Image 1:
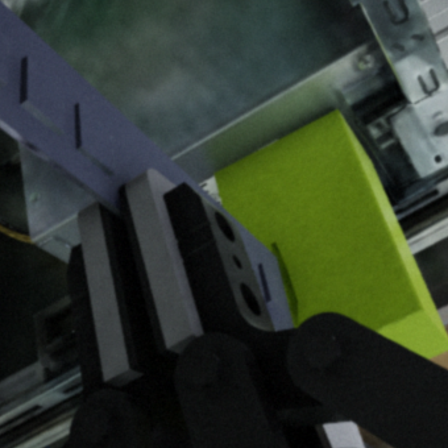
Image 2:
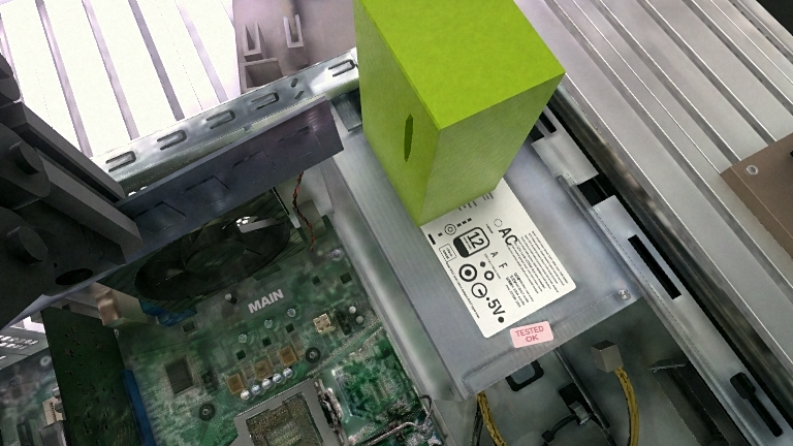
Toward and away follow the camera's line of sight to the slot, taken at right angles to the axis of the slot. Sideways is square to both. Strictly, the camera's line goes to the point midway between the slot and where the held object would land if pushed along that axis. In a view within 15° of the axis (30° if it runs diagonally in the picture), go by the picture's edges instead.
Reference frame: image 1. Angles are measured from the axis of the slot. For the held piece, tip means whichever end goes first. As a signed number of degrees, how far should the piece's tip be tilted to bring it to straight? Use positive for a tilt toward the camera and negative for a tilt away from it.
-5°

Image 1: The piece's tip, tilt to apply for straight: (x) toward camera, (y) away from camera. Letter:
y

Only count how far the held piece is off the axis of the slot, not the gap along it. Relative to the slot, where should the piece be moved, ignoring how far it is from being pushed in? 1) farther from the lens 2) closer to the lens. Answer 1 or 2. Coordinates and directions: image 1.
1

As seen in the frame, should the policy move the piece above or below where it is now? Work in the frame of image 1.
Above

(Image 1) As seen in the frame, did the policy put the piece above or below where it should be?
Below

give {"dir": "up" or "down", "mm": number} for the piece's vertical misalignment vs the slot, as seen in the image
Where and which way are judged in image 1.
{"dir": "down", "mm": 3.9}
